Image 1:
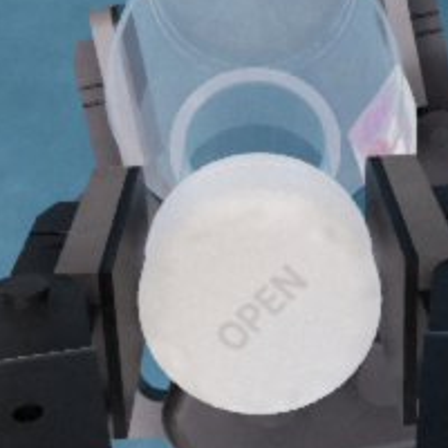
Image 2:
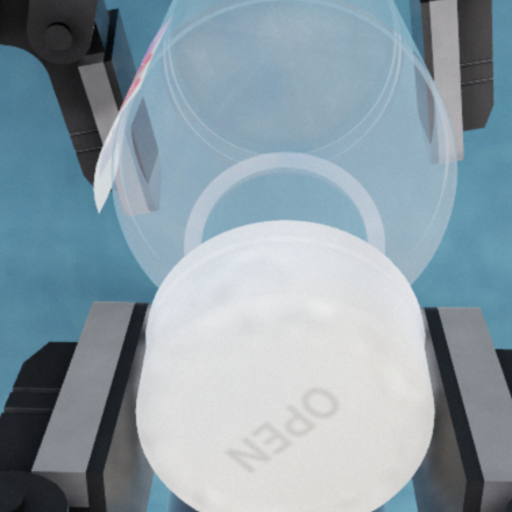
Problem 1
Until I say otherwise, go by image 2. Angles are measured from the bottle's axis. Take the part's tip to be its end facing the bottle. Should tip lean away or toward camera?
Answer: away

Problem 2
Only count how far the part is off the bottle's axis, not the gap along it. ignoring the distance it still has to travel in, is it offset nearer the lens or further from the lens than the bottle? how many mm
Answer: nearer the lens, 2.8 mm

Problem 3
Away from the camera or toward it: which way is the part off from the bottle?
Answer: toward

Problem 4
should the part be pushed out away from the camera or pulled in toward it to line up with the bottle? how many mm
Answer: pushed out away from the camera, 2.8 mm
